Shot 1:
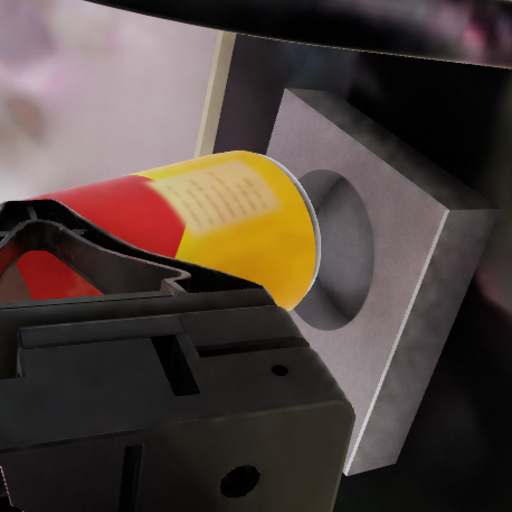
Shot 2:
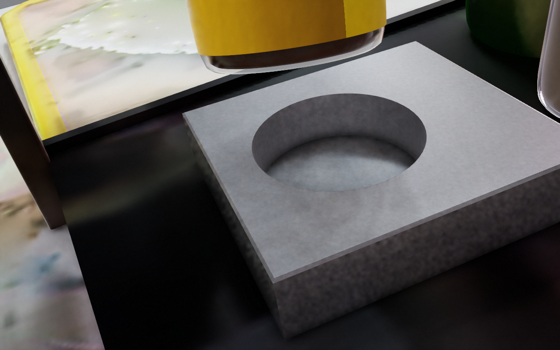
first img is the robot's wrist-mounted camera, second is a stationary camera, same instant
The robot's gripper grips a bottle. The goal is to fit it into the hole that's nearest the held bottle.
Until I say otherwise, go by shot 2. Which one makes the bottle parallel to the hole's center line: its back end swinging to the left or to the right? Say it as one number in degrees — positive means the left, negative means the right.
-2
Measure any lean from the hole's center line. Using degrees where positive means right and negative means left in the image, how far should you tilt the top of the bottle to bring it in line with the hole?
2°
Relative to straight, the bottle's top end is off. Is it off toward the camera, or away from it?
away
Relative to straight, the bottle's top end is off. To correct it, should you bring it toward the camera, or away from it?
toward
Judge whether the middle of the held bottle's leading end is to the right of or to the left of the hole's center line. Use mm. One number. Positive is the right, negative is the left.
-11
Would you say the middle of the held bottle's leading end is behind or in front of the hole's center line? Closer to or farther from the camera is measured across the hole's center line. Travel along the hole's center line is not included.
in front
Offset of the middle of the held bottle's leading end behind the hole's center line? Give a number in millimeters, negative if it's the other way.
-1
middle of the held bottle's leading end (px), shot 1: x=261, y=230
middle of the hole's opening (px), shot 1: x=321, y=249
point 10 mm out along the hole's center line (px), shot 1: x=297, y=250
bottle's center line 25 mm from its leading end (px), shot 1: x=203, y=251
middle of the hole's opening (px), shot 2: x=337, y=136
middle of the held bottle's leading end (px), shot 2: x=293, y=56
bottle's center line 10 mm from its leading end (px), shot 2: x=288, y=20
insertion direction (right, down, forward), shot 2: [0.13, 0.79, 0.60]
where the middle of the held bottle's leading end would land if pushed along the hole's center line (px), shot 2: x=304, y=141
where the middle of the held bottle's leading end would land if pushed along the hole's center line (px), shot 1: x=334, y=228
